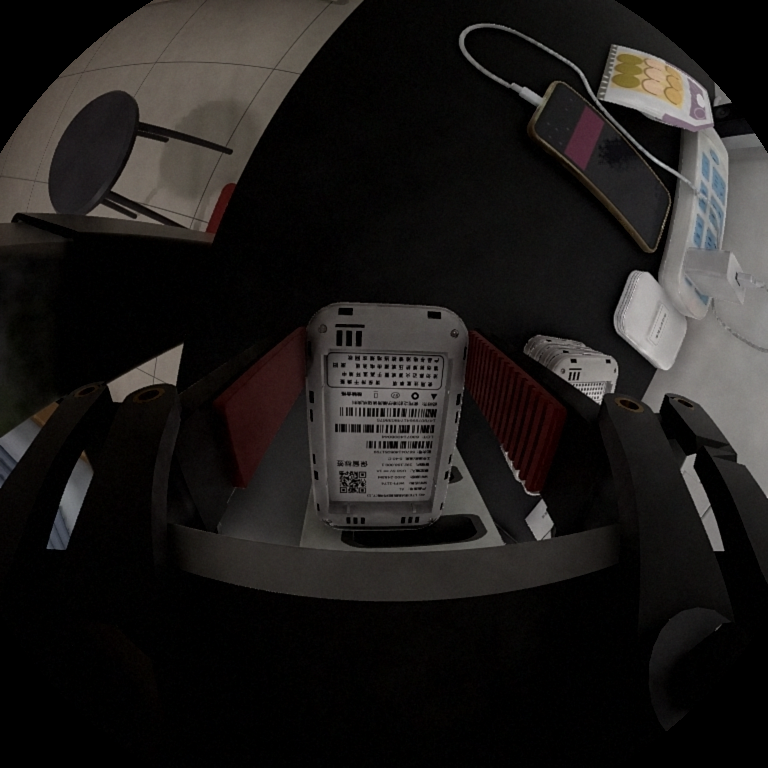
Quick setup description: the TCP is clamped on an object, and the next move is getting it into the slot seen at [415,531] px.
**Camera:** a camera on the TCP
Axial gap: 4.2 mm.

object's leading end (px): [378, 525]
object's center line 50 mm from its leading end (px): [382, 443]
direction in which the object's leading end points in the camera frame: [-0.04, 0.95, 0.32]
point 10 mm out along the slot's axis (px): [417, 518]
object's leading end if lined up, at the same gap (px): [416, 525]
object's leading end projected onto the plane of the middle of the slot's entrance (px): [378, 530]
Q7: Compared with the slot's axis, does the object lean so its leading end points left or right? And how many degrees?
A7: 0 degrees
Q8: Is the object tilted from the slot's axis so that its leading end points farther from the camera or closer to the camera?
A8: closer
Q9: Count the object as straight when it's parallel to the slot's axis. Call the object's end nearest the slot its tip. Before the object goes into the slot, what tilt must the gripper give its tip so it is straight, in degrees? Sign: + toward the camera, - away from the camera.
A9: -2°
